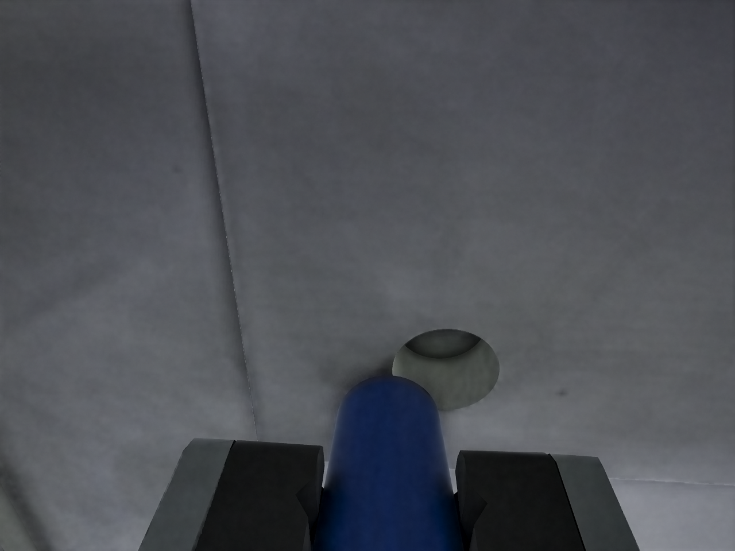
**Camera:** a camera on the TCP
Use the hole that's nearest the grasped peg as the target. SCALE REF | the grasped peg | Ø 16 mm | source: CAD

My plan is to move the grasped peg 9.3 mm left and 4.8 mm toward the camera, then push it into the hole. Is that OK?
No. That move goes the wrong way. Swing the grasped peg's tail end 2° left and 15° away from the camera, pivoting on its leading end. Move the grasped peg 9.3 mm right and 4.8 mm toward the camera. Then guide it straight in.
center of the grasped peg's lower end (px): (388, 420)
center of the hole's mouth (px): (445, 372)
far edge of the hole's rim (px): (444, 410)
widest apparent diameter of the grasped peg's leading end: 102 px
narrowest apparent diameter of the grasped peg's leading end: 90 px
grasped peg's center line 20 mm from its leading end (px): (387, 511)
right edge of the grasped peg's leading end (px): (439, 419)
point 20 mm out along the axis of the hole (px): (456, 478)
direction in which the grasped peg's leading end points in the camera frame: [0.04, -0.27, 0.96]
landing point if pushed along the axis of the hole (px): (389, 394)
